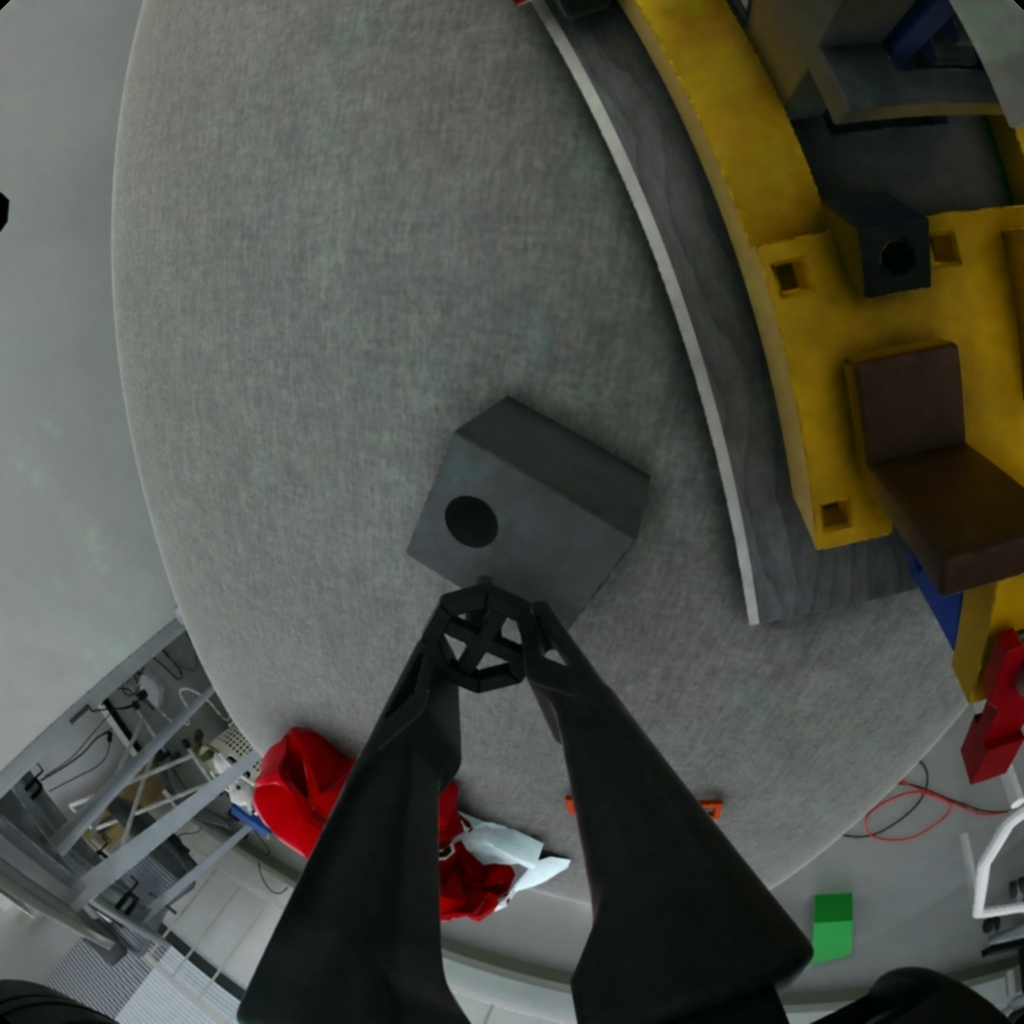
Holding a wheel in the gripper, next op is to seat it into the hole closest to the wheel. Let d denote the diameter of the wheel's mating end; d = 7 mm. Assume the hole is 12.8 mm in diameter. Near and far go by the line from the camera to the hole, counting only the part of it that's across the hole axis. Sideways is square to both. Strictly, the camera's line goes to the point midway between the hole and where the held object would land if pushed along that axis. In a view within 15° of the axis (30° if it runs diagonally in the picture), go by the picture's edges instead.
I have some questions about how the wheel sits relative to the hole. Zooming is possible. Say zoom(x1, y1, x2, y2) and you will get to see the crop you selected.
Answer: zoom(360, 480, 600, 720)
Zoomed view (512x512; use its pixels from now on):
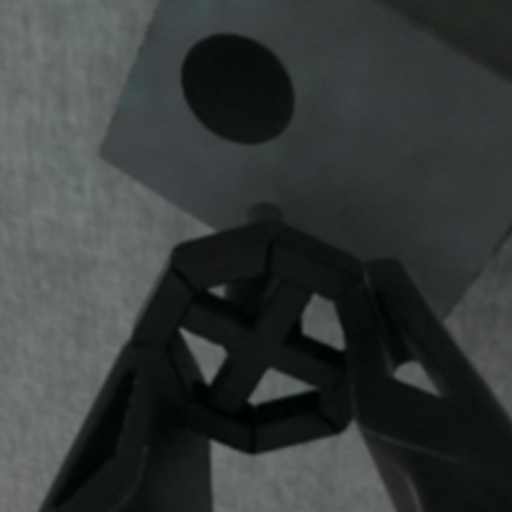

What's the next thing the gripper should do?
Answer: Swing the wheel's tail end 11.8° left and 20.3° farther from the camera, pivoting on its leading end. Move the wheel 10.2 mm left and 7.9 mm closer to the camera. Then slide it straight in.

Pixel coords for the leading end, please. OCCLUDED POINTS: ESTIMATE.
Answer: (265, 212)

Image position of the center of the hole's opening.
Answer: (236, 90)

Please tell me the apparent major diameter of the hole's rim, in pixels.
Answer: 124 px

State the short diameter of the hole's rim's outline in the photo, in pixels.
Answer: 99 px

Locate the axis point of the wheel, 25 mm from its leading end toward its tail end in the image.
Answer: (261, 337)

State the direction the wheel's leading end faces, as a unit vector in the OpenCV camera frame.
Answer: [-0.04, -0.29, 0.95]

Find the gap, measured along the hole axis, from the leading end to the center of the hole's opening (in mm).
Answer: 3.3 mm

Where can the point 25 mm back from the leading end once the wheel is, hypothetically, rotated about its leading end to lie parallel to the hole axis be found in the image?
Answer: (159, 364)

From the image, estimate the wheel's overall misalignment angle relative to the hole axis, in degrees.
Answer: 23.4°
